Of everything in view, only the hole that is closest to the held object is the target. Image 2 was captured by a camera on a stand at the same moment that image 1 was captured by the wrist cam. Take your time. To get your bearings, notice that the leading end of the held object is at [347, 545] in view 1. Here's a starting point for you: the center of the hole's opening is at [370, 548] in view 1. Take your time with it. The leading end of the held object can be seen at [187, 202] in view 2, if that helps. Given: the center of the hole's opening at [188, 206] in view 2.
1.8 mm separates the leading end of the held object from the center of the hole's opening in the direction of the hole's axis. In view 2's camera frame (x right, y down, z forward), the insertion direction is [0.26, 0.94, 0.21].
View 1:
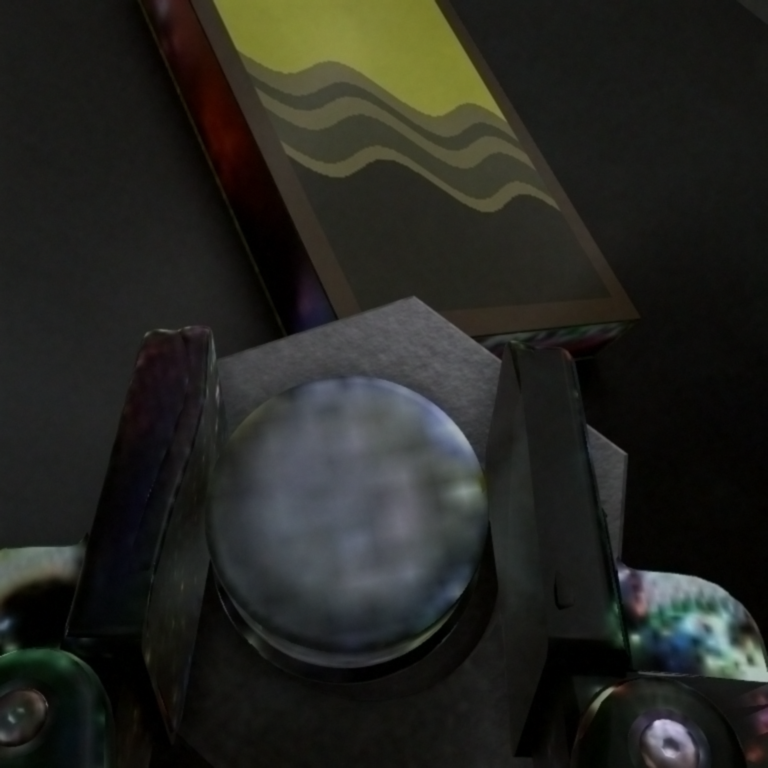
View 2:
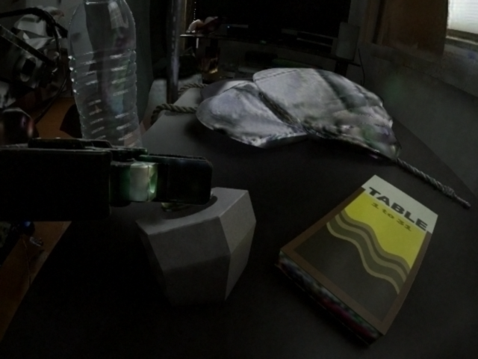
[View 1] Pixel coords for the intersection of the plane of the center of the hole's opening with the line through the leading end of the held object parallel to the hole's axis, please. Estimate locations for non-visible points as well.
[347, 548]
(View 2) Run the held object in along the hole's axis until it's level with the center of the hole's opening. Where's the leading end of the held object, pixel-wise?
[188, 205]
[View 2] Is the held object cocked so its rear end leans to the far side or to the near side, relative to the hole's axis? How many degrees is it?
0°
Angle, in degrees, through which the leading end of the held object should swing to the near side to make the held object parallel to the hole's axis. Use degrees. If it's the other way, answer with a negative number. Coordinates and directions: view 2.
0
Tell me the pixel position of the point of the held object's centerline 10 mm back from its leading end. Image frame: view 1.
[346, 524]
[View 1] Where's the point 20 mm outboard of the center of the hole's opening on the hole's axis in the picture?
[374, 509]
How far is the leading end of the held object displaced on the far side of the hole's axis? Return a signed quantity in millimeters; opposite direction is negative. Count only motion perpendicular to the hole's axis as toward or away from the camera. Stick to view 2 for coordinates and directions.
3
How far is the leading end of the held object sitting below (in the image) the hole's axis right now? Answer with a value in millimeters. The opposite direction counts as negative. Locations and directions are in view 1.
0
